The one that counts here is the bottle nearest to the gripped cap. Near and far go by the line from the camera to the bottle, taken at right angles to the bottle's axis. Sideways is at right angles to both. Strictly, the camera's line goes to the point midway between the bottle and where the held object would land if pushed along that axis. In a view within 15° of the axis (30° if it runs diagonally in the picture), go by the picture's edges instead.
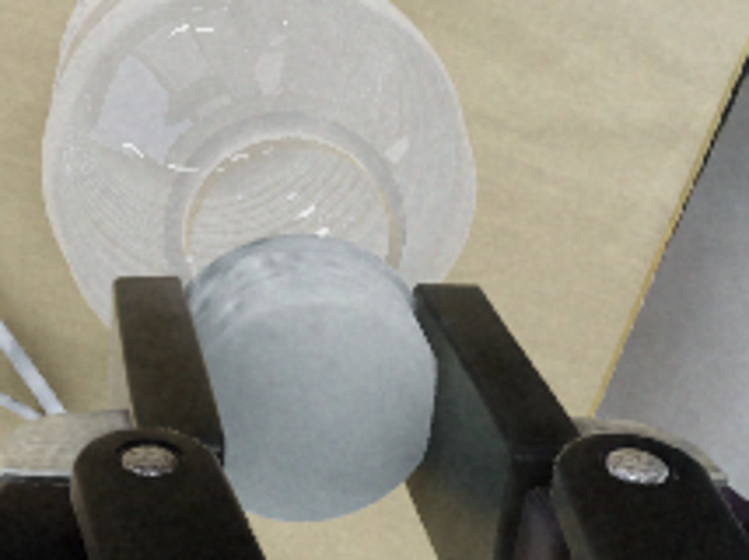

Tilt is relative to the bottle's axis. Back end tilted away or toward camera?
away
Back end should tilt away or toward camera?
toward
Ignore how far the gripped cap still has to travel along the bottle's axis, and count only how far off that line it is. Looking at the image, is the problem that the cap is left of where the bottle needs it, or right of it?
It's left of it.
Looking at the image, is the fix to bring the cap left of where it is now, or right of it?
The fix is to bring it right.
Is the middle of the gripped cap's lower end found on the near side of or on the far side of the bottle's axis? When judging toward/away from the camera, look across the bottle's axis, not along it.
Far side
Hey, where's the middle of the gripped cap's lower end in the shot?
x=290, y=357
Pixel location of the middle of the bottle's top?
x=286, y=237
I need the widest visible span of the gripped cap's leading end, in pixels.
273 px
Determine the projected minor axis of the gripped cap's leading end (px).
239 px
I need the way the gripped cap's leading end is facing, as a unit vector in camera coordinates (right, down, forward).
[-0.03, -0.36, 0.93]
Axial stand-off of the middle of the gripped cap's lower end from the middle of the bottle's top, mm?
Hard to tell from nearly end-on: about 21 to 42 mm. A look from the side would settle it.
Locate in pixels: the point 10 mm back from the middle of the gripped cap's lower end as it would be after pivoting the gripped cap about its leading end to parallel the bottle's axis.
x=302, y=388
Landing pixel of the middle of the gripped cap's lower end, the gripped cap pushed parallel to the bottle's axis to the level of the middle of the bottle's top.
x=261, y=281
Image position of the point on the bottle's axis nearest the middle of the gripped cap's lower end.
x=320, y=306
